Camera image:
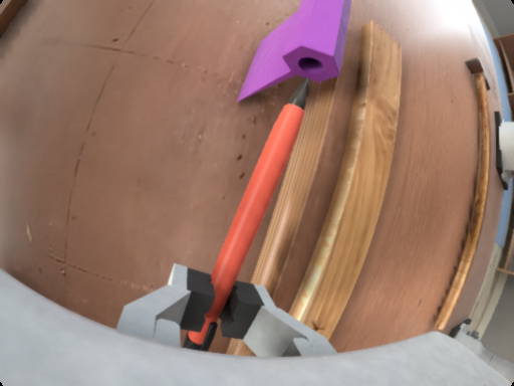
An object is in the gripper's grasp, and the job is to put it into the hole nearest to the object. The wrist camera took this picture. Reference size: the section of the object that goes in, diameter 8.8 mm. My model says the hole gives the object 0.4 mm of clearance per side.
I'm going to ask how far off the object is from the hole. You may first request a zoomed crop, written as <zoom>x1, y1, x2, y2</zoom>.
<zoom>260, 40, 380, 160</zoom>
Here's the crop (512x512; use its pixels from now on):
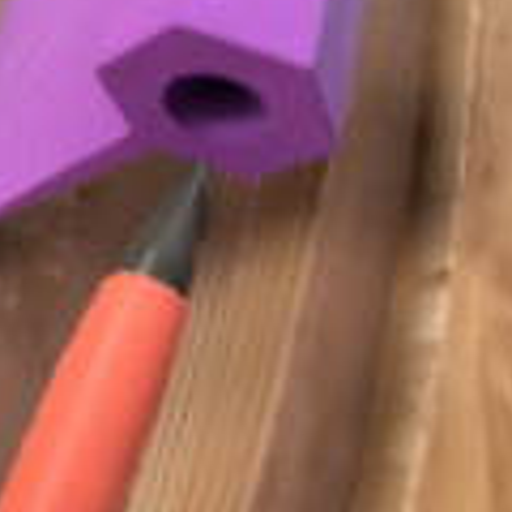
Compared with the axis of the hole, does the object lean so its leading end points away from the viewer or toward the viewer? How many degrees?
4 deg toward
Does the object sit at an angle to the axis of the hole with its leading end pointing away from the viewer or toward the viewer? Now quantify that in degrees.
4 deg toward
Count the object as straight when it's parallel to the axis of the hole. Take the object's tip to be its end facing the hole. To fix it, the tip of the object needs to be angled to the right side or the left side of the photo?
It needs to be angled to the left side.
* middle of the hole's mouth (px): (216, 109)
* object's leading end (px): (205, 158)
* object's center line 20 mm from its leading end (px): (120, 362)
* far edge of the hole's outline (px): (208, 138)
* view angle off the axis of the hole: 54 deg
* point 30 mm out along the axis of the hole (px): (130, 418)
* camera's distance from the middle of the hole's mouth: 8.6 cm
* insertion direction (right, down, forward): [0.29, -0.96, 0.01]
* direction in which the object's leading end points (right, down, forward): [0.39, -0.92, -0.08]
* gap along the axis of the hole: 5.3 mm
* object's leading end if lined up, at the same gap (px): (204, 156)
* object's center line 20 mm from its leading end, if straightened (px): (147, 365)
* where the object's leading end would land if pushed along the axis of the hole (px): (217, 112)
